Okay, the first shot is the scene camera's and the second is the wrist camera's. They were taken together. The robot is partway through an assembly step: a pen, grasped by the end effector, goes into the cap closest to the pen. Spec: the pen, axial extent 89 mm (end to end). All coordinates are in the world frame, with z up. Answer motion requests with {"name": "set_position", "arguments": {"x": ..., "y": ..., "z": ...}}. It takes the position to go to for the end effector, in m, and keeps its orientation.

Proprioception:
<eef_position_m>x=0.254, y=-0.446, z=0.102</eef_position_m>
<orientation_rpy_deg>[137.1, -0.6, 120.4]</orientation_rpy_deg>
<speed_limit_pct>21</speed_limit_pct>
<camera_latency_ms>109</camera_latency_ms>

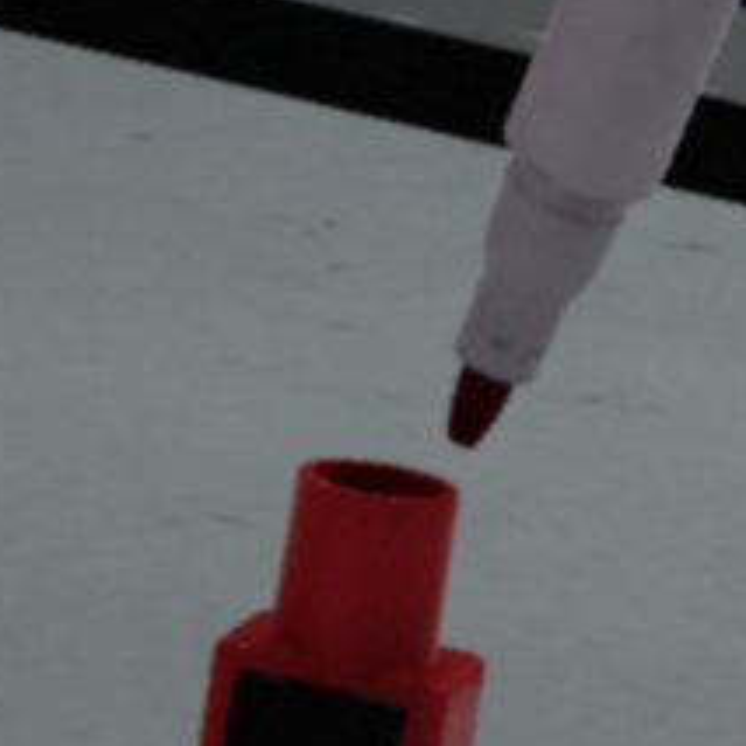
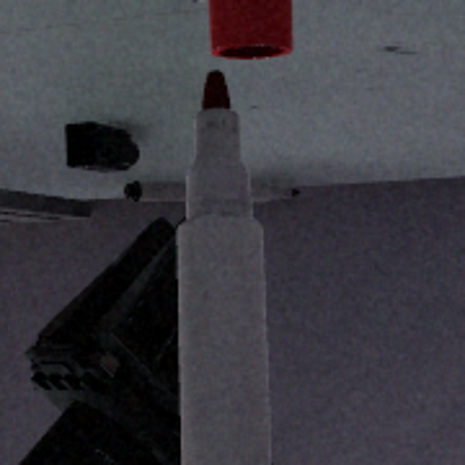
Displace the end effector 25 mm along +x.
{"name": "set_position", "arguments": {"x": 0.279, "y": -0.446, "z": 0.102}}
